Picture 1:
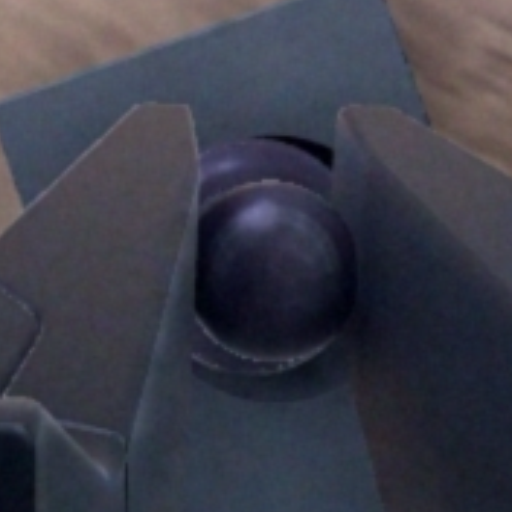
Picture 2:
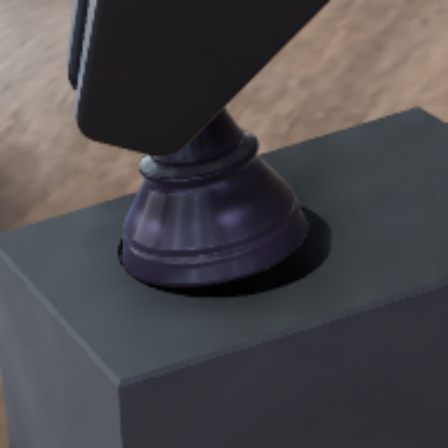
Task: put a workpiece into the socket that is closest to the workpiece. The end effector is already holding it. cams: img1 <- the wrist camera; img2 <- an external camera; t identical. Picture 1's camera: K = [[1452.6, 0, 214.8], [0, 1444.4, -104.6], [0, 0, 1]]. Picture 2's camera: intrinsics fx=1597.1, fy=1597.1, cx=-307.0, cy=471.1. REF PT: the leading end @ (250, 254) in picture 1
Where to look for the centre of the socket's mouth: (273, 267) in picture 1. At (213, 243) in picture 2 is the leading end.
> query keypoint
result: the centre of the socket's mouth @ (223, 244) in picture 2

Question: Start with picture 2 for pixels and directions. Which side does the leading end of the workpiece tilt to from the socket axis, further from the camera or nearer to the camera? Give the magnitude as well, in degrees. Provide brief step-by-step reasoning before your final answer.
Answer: If it were straight, the workpiece would be seen about 60° from end-on
It's seen about 64° from end-on
Its back end leans 64 - 60 = 4° further from the camera, so its leading end points nearer to the camera
Answer: 4 degrees nearer

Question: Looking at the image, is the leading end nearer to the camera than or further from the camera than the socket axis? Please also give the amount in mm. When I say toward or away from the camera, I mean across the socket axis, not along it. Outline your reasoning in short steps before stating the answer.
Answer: Leading end at (213, 243), socket at (223, 244)
Gap along the axis ≈ 1.3 mm
Pushed straight in, it lands at (213, 254)
Its miss has a component of 9.7 px nearer to the camera
Scale that way ≈ 4.45 px/mm
Offset = 9.7 / 4.45 = 2.2 mm
Answer: 2.2 mm nearer
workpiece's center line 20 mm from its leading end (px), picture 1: (266, 266)
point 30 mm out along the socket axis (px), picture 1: (273, 345)
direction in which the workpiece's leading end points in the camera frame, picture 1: [-0.03, 0.20, 0.98]
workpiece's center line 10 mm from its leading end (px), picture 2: (199, 162)
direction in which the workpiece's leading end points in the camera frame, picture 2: [0.31, 0.82, 0.48]
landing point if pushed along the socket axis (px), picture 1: (250, 251)

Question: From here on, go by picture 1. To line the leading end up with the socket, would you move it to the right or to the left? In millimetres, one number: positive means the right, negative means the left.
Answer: 2.0

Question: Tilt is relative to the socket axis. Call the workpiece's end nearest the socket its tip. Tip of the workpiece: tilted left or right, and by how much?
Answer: Left by 4°
